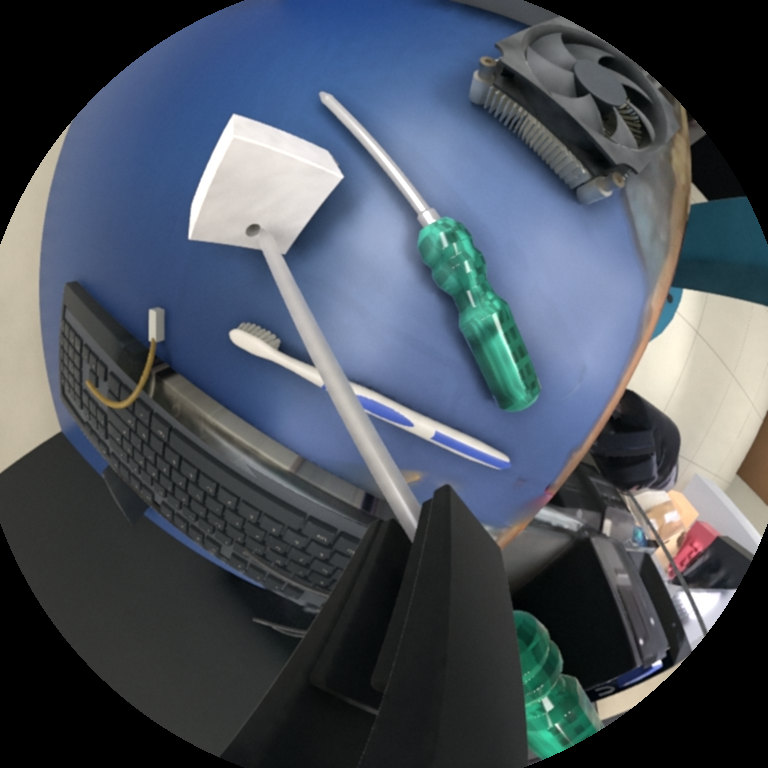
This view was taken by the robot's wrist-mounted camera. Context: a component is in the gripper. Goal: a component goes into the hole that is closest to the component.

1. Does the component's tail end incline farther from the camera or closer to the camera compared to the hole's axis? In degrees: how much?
10° closer

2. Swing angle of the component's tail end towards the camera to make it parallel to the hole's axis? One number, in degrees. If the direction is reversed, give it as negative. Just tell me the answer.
-10
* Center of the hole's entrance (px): (253, 230)
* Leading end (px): (261, 230)
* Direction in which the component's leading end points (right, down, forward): [-0.50, -0.80, 0.33]
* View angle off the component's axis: 31°
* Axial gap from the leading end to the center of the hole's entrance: 1.5 mm
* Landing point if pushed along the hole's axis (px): (260, 227)
